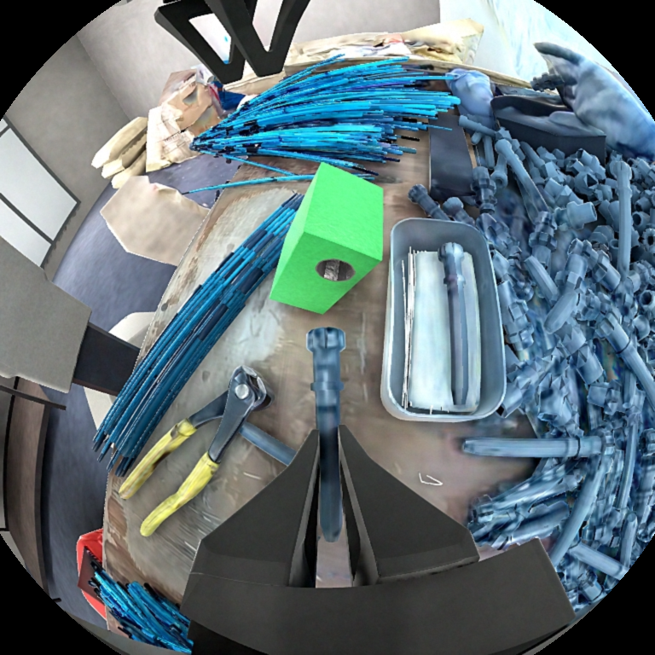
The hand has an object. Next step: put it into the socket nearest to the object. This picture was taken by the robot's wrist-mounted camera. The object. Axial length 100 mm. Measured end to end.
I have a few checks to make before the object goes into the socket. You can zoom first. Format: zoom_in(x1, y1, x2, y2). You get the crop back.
zoom_in(200, 240, 450, 490)
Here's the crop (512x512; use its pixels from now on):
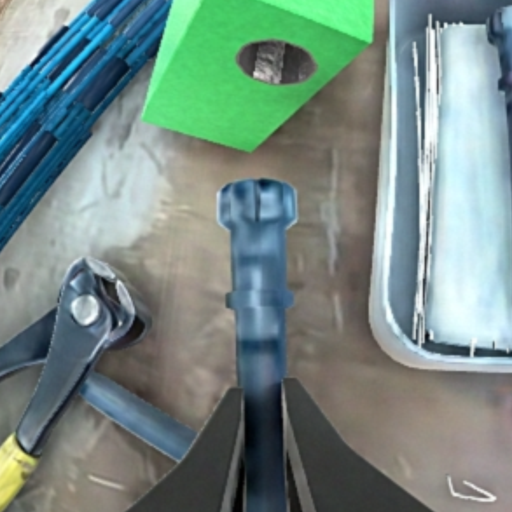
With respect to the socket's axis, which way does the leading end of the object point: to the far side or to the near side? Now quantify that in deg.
5° to the near side
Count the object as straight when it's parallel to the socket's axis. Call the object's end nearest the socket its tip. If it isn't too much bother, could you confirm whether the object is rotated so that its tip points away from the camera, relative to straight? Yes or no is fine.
No
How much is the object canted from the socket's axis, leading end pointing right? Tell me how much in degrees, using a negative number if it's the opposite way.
-9
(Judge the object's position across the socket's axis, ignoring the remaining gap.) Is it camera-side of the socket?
No.
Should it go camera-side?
Yes.
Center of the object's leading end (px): (256, 186)
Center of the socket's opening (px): (276, 63)
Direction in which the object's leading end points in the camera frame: [-0.03, -0.96, 0.28]
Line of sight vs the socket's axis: 56°
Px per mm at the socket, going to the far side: 2.3
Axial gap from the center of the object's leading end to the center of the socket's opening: 31.0 mm
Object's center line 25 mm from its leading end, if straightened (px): (240, 295)
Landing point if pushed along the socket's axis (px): (273, 72)
